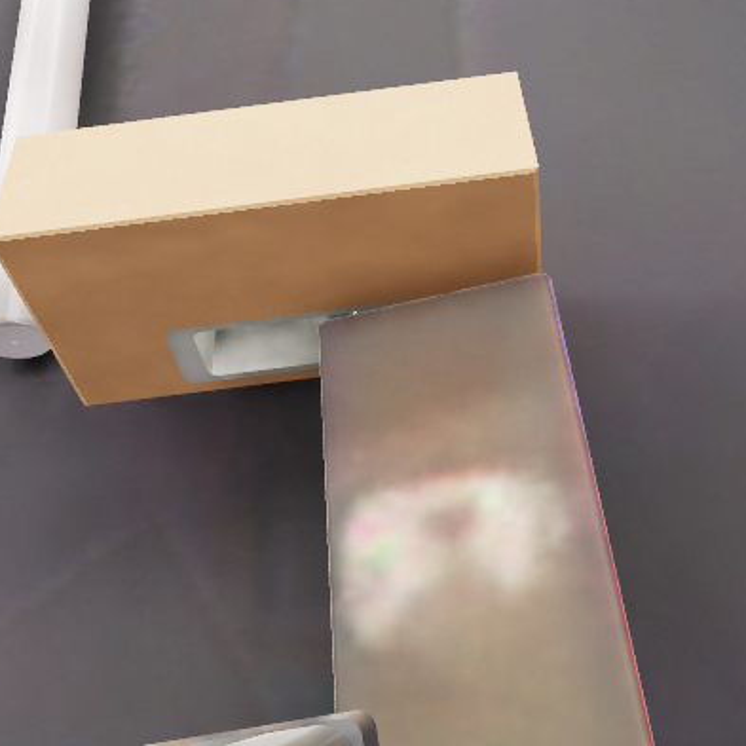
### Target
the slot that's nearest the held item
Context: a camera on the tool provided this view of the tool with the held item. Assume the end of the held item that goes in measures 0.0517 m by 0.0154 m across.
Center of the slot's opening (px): (314, 341)
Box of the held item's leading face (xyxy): [317, 267, 556, 352]
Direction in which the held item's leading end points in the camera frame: [-0.10, -0.78, 0.62]
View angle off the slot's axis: 51°
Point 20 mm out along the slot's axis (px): (314, 413)
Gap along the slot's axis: 2.1 mm
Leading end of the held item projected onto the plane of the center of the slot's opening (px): (437, 304)
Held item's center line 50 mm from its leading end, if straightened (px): (460, 513)
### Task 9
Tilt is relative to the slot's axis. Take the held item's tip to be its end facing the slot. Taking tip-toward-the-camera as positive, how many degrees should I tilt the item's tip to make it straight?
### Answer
-5 degrees
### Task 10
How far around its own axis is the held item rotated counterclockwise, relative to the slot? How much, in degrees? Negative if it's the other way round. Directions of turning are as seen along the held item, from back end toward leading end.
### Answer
+7
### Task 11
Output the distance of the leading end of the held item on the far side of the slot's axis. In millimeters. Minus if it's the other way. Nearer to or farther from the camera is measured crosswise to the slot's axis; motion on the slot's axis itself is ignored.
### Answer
-10.2
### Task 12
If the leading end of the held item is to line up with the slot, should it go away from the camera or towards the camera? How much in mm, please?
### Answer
Away, 10.2 mm
